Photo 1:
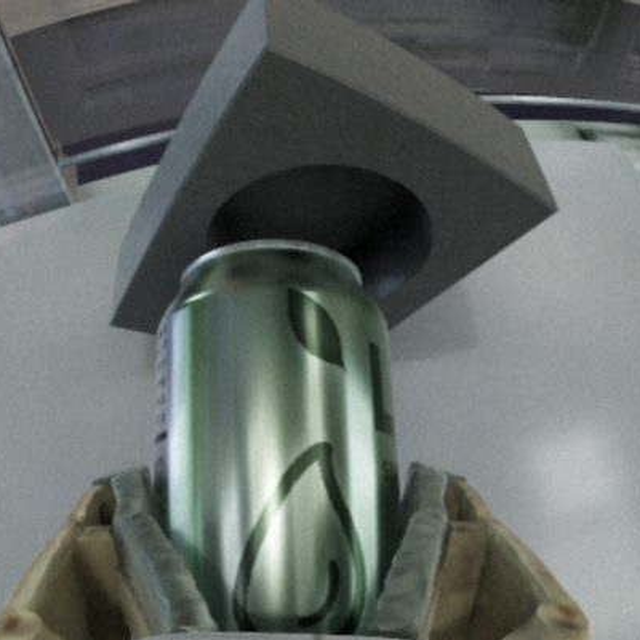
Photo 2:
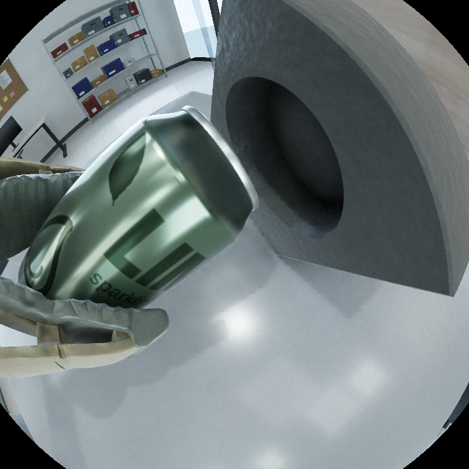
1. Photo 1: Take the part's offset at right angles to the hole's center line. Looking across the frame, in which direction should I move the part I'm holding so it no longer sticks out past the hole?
To the right.

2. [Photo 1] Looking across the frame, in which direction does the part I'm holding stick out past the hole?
To the left.

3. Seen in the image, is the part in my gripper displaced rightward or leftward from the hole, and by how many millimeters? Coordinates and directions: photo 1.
Leftward, 15.7 mm

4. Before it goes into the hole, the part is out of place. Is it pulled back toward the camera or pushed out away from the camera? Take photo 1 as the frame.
Pulled back

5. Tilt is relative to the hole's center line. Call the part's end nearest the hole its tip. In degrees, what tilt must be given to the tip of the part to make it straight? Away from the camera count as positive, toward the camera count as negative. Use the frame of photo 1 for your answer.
+9°

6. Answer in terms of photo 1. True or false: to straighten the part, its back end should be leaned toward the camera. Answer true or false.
true

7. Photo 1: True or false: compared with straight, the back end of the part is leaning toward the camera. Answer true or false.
false
